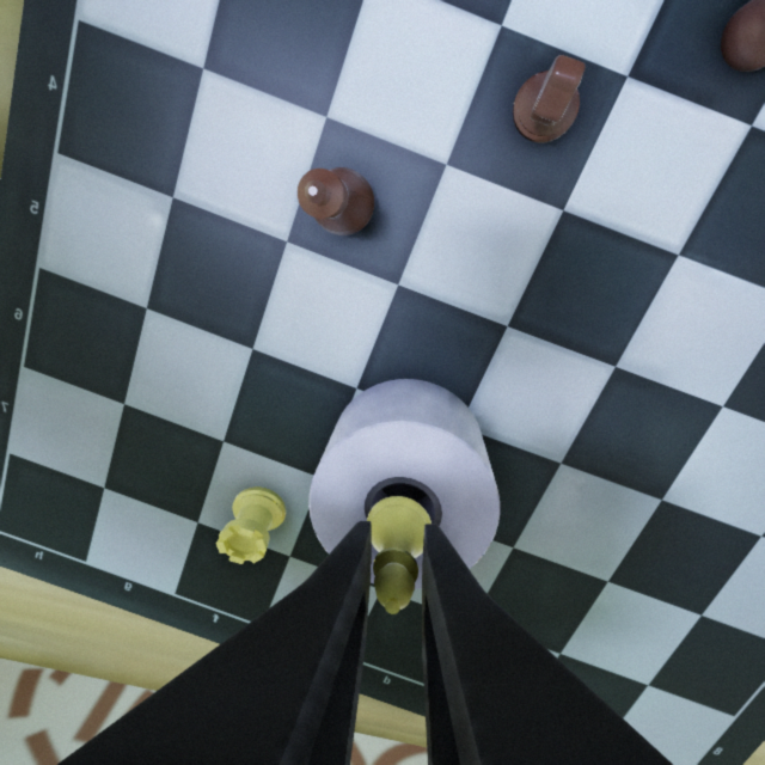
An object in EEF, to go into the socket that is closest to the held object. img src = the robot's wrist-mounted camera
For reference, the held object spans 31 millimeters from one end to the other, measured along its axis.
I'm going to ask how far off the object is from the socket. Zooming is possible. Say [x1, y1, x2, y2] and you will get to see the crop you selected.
[240, 460, 470, 690]
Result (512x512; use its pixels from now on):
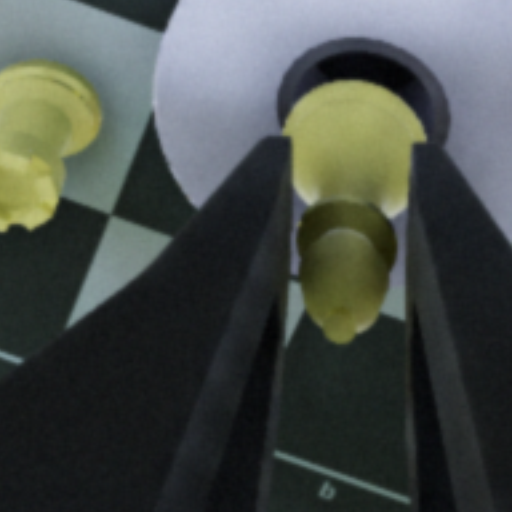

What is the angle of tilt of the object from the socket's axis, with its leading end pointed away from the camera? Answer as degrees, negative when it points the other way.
6

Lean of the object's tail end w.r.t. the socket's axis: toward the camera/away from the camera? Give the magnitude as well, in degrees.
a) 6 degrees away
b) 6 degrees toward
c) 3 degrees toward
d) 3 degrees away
b

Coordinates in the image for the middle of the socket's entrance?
(363, 113)

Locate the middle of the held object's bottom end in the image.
(355, 144)

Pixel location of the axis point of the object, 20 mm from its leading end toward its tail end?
(351, 244)

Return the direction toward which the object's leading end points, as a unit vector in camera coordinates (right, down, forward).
[0.05, -0.20, 0.98]

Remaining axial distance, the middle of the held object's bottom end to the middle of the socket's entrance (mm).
6.9 mm

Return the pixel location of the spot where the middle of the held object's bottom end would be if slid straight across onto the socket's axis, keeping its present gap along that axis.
(360, 146)

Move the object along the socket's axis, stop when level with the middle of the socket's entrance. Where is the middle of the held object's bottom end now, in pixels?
(357, 112)
